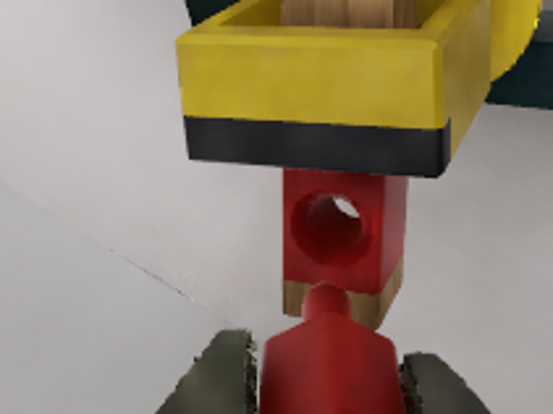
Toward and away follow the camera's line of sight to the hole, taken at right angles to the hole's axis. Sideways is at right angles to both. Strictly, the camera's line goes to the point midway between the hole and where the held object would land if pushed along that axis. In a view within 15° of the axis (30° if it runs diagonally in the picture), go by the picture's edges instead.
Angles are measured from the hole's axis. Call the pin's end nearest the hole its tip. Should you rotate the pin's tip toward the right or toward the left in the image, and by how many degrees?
Toward the right, 16°
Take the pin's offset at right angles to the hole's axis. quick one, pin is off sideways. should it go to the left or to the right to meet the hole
to the left
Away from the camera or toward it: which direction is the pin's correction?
Toward the camera.
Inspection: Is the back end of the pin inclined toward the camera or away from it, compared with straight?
The back end is inclined 11° toward the camera.
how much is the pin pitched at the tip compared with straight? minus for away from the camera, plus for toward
-11°
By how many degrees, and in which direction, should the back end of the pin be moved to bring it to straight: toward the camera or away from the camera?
11°, away from the camera
